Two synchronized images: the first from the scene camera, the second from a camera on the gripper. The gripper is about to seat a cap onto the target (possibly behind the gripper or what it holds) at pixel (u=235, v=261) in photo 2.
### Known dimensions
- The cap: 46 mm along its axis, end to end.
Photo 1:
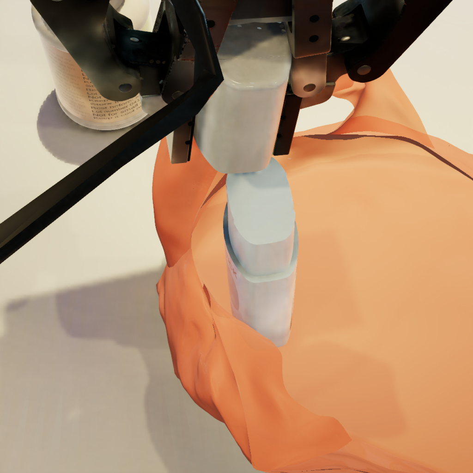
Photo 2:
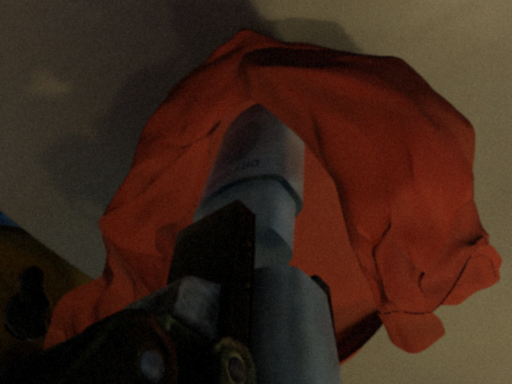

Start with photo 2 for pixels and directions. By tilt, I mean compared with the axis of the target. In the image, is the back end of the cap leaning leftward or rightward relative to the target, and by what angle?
Rightward, 8°
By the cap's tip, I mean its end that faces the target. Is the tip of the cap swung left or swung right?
It's swung left.
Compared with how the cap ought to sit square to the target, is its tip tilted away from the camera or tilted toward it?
Toward it
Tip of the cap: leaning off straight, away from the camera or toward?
Toward
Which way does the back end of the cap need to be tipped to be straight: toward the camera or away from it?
The back end needs to be tipped toward the camera.
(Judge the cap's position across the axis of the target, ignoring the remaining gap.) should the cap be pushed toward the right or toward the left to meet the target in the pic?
toward the left
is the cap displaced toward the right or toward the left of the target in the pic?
toward the right
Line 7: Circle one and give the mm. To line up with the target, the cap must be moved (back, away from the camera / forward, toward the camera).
Back, away from the camera, 15 mm
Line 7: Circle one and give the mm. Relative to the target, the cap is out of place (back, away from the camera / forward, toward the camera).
Forward, toward the camera, 15 mm
